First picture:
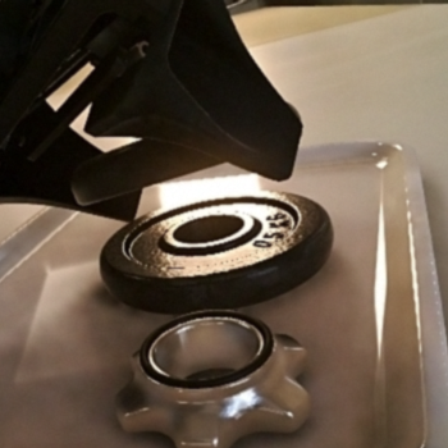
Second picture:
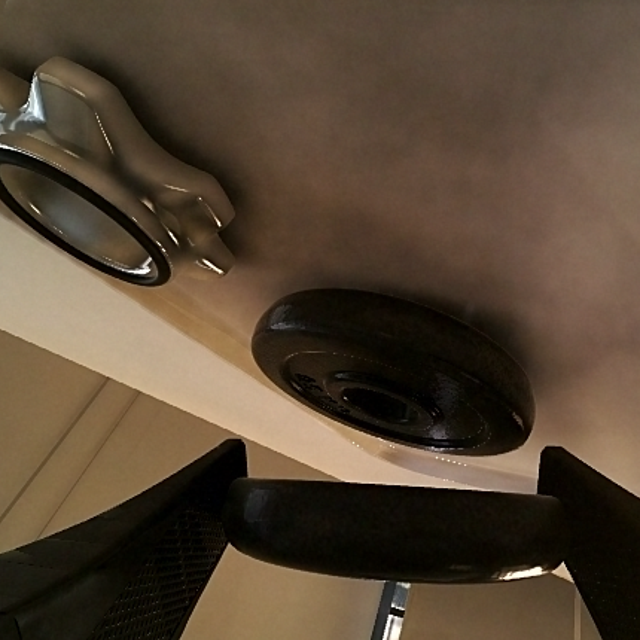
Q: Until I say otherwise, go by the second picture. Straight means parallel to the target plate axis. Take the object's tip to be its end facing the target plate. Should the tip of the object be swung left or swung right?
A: It should be swung right.
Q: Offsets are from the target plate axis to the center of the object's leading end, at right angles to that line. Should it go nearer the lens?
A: Yes
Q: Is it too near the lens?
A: No
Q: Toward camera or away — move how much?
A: 2.8 mm toward the camera.
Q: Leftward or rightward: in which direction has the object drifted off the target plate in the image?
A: Rightward
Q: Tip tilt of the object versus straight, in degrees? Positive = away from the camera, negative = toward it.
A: -5°
